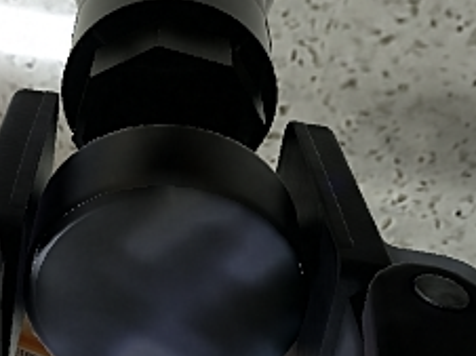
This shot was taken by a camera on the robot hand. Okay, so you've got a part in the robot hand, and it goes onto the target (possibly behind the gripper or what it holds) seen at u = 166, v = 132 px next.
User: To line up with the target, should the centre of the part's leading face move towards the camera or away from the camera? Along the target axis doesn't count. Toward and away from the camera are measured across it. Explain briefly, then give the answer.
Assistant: Leading end at (165, 230), target at (166, 132)
Gap along the axis ≈ 15.9 mm
Pushed straight on, it lands at (168, 159)
Its miss has a component of 26.0 px away from the camera
Scale that way ≈ 6.03 px/mm
Offset = 26.0 / 6.03 = 4.3 mm
Answer: towards
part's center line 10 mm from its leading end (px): (164, 288)
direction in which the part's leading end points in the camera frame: [0.05, -0.44, 0.90]
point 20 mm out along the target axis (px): (163, 222)
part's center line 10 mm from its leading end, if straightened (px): (163, 286)
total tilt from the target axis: 2°
